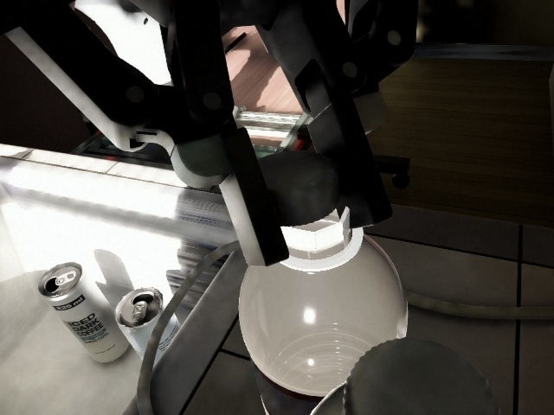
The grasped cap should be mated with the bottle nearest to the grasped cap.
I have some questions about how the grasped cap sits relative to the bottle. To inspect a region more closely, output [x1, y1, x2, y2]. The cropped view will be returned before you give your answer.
[200, 70, 400, 270]
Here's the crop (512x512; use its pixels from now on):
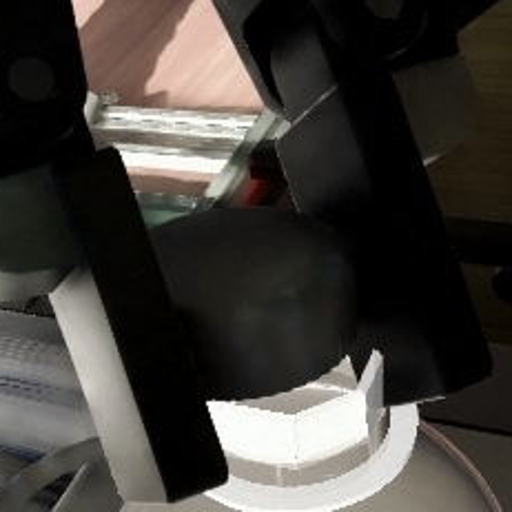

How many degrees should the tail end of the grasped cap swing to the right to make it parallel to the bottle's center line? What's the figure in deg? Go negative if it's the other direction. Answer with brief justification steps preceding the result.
Lower end at (237, 335)
10 mm back along its center line: (230, 264)
If it were straight, that would be at (228, 269)
The difference has a component of 2.3 px to the right
At about 8.38 px/mm, that's 2.3 / 8.38 = 0.3 mm
Its tail end leans asin(0.3 / 10) = 2° that way, so its lower end points to the left
Final answer: -2

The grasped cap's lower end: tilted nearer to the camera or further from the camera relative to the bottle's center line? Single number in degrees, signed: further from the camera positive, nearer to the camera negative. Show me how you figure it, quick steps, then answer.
If it were straight, the grasped cap would be seen about 52° from end-on
It's seen about 59° from end-on
Its tail end leans 59 - 52 = 7° further from the camera, so its lower end points nearer to the camera
Final answer: -7

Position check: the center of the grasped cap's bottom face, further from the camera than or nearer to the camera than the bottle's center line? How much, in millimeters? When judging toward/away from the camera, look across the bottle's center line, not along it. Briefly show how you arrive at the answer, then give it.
Lower end at (237, 335), bottle at (286, 354)
Gap along the axis ≈ 2.0 mm
Pushed straight on, it lands at (238, 348)
Its miss has a component of 12.3 px further from the camera
Scale that way ≈ 5.04 px/mm
Offset = 12.3 / 5.04 = 2.4 mm
Final answer: further, 2.4 mm
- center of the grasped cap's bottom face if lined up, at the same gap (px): (285, 342)
